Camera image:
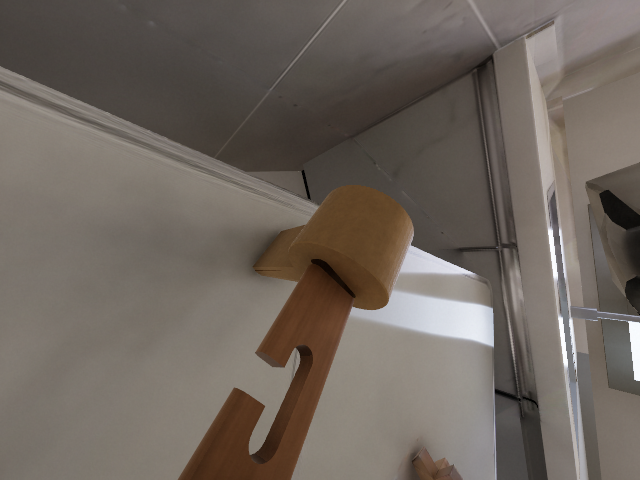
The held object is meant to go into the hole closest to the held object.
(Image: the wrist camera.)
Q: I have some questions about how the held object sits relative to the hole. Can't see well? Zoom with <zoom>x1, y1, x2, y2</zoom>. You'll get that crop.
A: <zoom>120, 90, 510, 480</zoom>
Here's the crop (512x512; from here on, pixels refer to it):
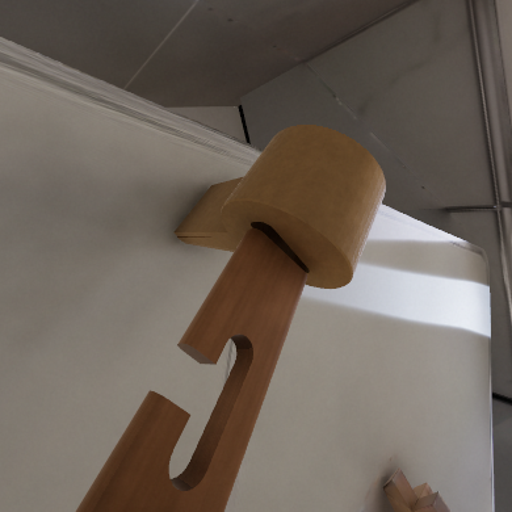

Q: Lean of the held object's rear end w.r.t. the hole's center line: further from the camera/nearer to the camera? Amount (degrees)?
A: 13° nearer

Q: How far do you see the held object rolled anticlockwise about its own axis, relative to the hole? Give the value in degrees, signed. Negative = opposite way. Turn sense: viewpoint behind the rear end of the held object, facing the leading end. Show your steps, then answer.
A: Across its leading end, its midline runs from [249, 229] to [303, 280]
Matched to the hole, that would run from [255, 227] to [295, 281]
So it's rolled about 14° anticlockwise
Answer: 14

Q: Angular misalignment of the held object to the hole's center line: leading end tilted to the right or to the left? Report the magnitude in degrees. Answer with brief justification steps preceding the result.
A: Leading end at [276, 255]
50 mm back along its center line: [201, 415]
If it were straight, that would be at [191, 408]
The difference has a component of 11.0 px to the right
At about 4.02 px/mm, that's 11.0 / 4.02 = 2.7 mm
Its rear end leans asin(2.7 / 50) = 3° that way, so its leading end points to the left
Answer: 3° left
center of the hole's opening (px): [280, 248]
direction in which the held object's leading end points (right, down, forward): [0.39, -0.62, 0.68]
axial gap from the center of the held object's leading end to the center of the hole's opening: 3.8 mm
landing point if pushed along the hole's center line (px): [281, 247]
